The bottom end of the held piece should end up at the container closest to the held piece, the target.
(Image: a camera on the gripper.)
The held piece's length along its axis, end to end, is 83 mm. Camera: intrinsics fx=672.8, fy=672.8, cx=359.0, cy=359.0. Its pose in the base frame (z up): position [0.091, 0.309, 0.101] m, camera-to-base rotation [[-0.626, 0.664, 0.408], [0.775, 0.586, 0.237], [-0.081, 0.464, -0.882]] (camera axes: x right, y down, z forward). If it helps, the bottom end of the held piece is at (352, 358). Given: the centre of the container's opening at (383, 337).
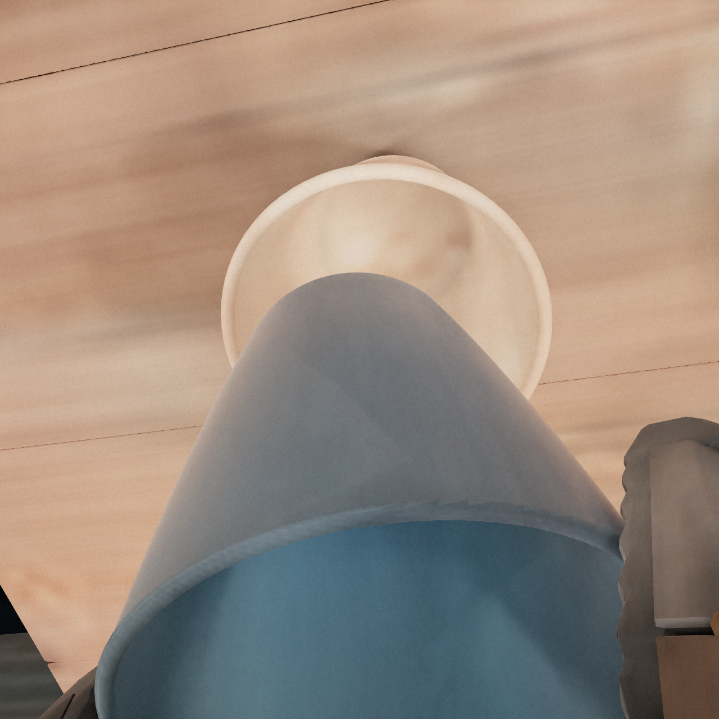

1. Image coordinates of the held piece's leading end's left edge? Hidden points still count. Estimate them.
(250, 353)
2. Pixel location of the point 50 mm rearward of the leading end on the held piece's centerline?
(375, 523)
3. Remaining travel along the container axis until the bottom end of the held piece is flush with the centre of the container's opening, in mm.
21 mm
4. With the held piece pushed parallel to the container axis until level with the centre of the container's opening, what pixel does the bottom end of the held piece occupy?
(359, 321)
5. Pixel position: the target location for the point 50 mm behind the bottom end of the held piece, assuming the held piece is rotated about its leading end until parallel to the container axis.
(326, 492)
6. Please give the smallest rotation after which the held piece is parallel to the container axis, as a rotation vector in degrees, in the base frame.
[13, -1, 0]
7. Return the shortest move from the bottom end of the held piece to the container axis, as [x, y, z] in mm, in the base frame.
[-0.6, 7.6, 0.0]
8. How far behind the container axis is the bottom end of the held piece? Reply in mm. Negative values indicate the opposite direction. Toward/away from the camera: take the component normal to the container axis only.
-3
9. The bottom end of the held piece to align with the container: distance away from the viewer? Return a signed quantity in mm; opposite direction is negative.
3
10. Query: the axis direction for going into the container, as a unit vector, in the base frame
[0.00, 0.00, -1.00]
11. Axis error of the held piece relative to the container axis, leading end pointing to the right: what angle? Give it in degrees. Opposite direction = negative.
-11
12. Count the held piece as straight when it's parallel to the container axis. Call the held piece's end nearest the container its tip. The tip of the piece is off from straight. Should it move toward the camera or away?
away
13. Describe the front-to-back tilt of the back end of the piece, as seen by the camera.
Leaning away from the camera
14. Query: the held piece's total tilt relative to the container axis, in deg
13 degrees
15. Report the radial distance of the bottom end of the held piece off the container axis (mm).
8 mm
